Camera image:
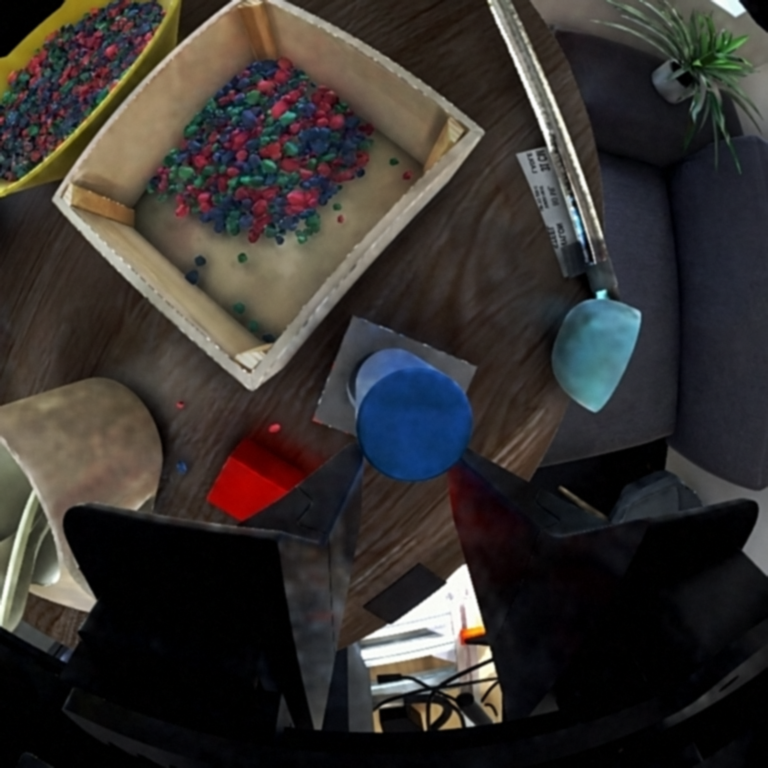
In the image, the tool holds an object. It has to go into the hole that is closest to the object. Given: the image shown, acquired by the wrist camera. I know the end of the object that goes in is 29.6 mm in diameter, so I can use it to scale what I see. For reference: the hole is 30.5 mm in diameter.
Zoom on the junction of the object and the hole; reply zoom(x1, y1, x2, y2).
zoom(310, 320, 470, 480)
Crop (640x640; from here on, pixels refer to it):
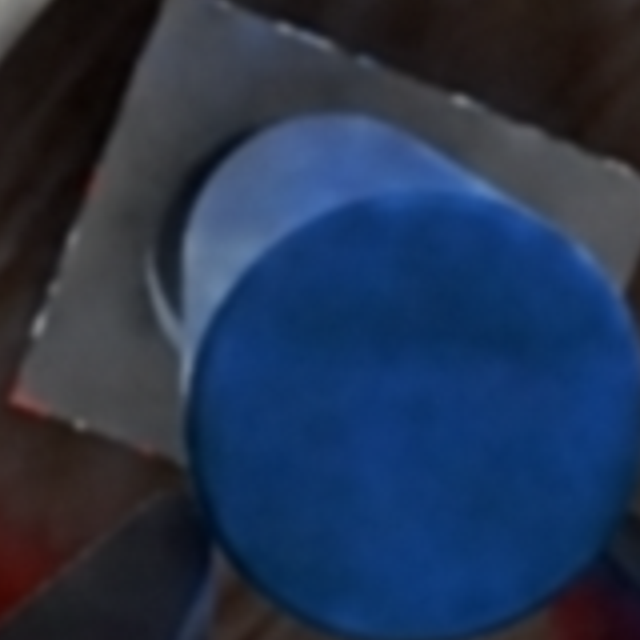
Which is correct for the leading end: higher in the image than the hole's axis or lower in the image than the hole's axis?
Higher
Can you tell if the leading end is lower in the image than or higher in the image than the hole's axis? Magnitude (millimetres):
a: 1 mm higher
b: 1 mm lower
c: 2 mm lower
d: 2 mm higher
d
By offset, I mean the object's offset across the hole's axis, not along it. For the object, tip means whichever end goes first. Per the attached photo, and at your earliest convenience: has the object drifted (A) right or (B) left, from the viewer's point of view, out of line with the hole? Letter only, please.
A
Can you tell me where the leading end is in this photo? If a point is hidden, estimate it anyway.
(331, 261)
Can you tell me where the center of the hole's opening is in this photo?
(294, 265)
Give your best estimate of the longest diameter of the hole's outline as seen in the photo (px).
291 px
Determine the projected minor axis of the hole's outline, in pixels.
284 px
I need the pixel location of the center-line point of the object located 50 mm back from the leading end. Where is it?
(404, 387)
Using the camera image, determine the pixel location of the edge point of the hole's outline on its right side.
(438, 263)
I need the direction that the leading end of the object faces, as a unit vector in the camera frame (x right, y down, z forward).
[-0.07, -0.16, 0.98]
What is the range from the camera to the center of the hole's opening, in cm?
16.0 cm
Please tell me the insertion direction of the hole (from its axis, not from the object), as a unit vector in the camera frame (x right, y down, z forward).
[-0.08, -0.17, 0.98]
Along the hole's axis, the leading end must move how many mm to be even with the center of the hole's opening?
Hard to tell from nearly end-on: about 0 to 15 mm. A look from the side would settle it.
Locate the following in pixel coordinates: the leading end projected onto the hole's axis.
(301, 280)
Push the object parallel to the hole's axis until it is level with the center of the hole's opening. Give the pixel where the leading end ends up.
(323, 247)
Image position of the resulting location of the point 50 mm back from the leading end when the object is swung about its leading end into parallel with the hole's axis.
(407, 394)
